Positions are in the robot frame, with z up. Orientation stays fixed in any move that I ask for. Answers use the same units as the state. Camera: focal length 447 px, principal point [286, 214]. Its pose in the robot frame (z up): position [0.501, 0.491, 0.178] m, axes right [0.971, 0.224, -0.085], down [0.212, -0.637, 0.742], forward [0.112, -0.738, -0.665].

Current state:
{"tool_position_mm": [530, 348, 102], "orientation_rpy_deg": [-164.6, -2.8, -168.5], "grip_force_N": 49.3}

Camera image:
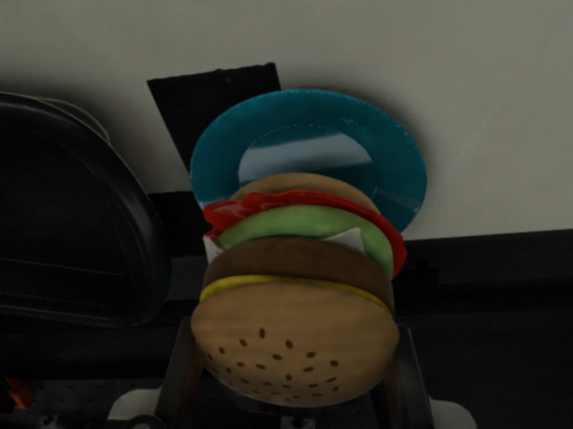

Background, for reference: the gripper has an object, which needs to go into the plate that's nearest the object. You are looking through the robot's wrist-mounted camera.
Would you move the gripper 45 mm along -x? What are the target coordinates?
[485, 348, 102]

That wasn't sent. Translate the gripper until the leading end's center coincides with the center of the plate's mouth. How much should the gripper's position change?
[1, 1, -15]
